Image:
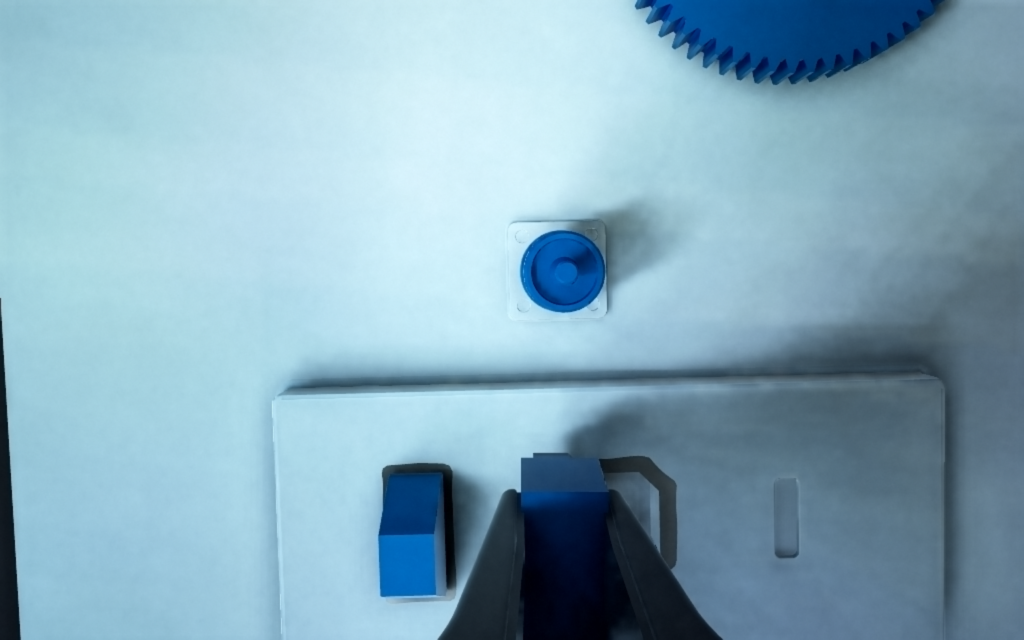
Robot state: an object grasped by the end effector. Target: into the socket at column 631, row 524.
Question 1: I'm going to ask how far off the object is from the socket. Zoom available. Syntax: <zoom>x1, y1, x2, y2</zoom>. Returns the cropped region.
<zoom>440, 320, 760, 640</zoom>
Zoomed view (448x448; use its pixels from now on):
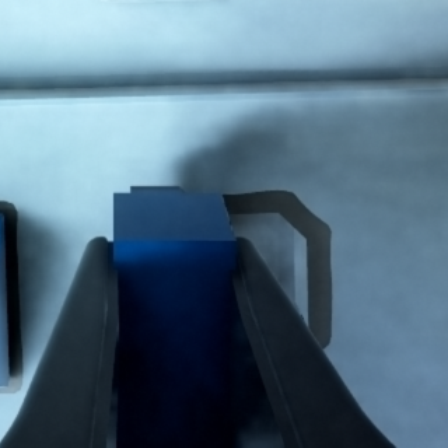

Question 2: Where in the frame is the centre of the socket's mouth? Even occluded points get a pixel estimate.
(268, 286)

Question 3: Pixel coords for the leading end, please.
(163, 254)

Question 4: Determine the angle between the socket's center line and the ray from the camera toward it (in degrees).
18

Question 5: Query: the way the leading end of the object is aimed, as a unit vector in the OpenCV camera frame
[0.01, -0.13, 0.99]

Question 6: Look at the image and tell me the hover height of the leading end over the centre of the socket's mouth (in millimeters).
9

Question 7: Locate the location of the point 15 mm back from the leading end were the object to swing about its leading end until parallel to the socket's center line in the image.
(170, 291)

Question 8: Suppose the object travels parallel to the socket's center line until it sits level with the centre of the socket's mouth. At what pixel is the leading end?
(159, 236)

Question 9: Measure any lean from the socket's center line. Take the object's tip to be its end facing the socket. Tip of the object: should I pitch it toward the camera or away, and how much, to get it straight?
Away, 4°

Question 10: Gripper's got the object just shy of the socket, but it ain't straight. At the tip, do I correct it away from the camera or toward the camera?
Away

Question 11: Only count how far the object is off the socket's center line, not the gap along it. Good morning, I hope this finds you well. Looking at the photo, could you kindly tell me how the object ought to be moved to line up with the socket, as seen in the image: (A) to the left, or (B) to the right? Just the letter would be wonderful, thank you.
B

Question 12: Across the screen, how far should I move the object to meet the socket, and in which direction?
11 mm to the right

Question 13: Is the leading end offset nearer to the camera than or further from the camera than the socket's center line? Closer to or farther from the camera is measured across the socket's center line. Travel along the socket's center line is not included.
Nearer

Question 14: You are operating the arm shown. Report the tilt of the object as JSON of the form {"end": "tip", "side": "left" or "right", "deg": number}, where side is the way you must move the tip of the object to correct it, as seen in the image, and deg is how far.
{"end": "tip", "side": "left", "deg": 2}

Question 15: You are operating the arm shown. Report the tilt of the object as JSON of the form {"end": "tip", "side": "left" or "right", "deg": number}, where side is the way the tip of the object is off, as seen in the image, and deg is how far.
{"end": "tip", "side": "right", "deg": 2}
